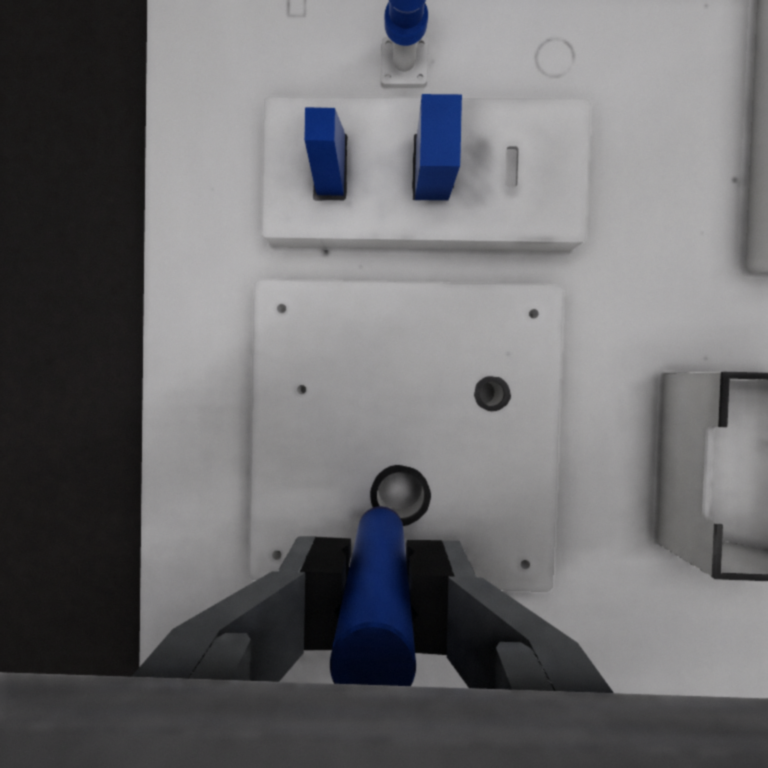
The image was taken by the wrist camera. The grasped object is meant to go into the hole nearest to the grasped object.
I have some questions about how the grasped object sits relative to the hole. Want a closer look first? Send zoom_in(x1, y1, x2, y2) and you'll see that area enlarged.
zoom_in(150, 390, 490, 730)
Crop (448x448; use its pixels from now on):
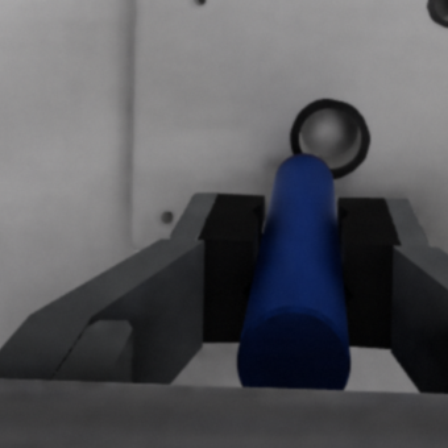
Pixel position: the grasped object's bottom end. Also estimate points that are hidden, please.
(303, 182)
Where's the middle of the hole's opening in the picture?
(330, 139)
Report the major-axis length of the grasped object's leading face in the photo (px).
59 px
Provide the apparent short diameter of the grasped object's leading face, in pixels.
58 px
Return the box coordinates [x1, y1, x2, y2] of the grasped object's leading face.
[274, 152, 333, 211]
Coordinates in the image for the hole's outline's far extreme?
(330, 170)
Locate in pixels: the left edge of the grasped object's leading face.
(274, 182)
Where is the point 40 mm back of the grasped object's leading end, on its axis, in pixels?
(297, 304)
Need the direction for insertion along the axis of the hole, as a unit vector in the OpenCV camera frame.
[0.02, -0.01, 1.00]
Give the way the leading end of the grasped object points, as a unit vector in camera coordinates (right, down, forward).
[0.01, 0.00, 1.00]
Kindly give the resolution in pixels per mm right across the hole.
3.6
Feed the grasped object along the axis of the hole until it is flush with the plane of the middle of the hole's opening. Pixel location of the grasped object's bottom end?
(304, 179)
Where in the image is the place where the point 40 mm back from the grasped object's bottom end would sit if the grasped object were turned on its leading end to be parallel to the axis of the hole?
(296, 307)
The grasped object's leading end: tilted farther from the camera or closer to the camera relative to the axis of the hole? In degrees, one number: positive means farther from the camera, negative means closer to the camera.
1
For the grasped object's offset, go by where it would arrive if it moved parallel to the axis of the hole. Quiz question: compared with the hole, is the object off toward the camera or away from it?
Away from it
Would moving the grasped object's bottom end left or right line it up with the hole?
Right
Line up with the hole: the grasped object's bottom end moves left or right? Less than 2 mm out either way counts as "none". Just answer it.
Right
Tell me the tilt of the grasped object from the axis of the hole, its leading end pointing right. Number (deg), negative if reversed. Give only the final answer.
0
